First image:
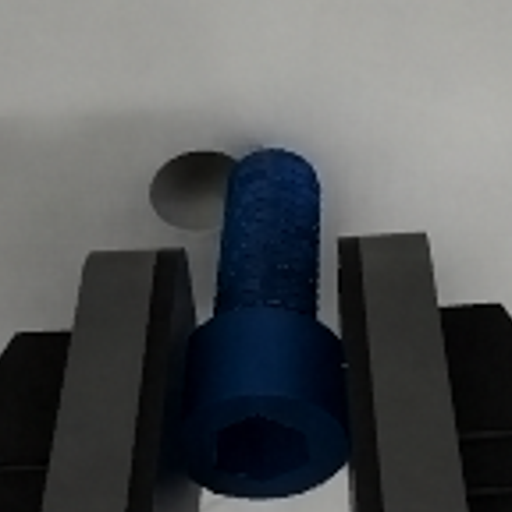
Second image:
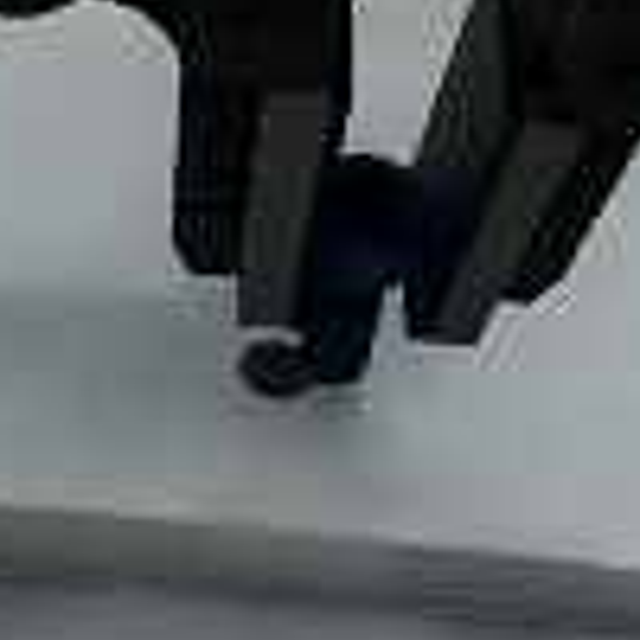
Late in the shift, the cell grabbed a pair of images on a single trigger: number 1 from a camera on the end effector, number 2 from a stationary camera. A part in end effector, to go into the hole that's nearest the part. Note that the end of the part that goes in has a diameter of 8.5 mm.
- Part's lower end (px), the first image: x=274, y=182
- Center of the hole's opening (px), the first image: x=201, y=193
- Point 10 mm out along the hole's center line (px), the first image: x=205, y=265
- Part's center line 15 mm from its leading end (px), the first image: x=268, y=313
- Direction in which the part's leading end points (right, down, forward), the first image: [-0.05, -0.59, 0.80]
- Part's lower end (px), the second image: x=333, y=359
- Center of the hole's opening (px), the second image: x=276, y=369
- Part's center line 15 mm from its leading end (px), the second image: x=350, y=280
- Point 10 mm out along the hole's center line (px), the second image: x=295, y=310
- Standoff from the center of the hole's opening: 1.4 mm
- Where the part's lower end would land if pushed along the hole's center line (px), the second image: x=330, y=367
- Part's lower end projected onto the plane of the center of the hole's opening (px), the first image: x=272, y=173

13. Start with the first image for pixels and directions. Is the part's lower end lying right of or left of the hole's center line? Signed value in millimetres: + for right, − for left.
+6.5

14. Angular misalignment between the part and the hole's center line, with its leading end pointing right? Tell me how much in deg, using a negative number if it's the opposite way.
+7

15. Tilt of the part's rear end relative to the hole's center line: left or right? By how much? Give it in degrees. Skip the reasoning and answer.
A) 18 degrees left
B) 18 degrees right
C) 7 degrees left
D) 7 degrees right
C

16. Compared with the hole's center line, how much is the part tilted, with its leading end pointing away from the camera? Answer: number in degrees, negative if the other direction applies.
-7

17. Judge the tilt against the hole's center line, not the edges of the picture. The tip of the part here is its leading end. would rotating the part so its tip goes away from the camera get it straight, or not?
yes

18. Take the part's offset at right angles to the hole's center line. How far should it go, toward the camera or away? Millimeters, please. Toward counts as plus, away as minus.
-1.3 mm

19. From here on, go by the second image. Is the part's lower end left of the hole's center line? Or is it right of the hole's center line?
Right
